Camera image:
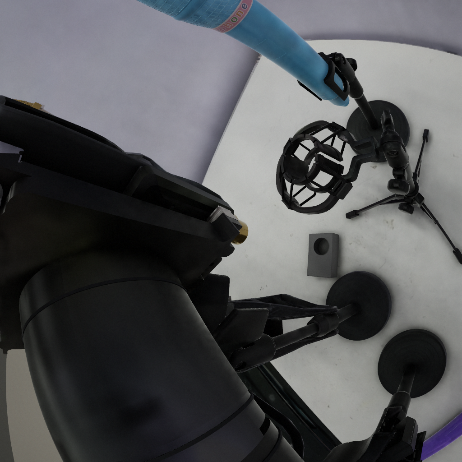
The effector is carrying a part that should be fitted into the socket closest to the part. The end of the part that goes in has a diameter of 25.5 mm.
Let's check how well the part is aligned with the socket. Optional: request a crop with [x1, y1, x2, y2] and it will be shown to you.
[160, 160, 340, 340]
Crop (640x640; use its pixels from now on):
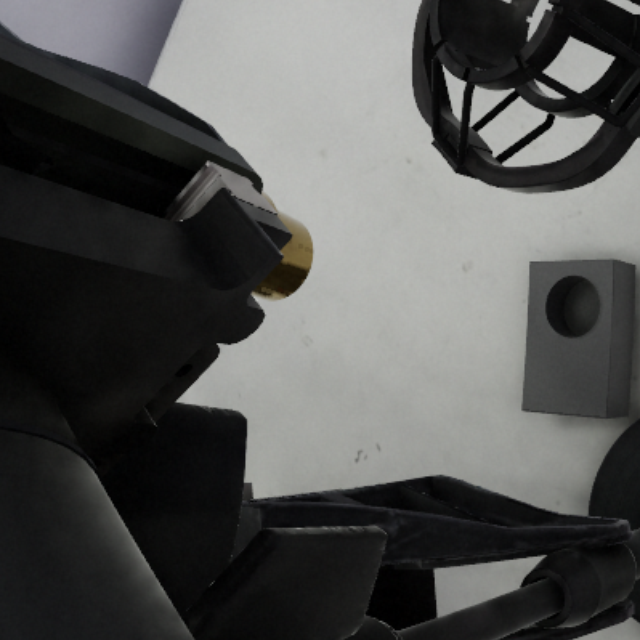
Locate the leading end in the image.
[279, 259]
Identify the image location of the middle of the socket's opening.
[572, 306]
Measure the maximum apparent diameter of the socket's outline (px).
63
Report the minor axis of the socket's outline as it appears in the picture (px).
54
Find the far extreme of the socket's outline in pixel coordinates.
[546, 302]
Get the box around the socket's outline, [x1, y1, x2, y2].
[545, 275, 600, 337]
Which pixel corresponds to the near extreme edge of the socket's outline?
[599, 310]
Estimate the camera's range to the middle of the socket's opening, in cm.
38.2 cm
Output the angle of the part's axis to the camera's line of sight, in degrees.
39
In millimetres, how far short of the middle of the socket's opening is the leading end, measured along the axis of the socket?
182 mm
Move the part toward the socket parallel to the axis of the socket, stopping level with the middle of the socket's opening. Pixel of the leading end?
[569, 303]
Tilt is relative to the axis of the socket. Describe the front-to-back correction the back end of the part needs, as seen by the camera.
Leaning away from the camera
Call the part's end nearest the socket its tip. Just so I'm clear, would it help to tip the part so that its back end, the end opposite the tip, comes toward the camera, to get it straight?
No
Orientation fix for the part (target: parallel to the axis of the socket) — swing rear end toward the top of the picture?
no
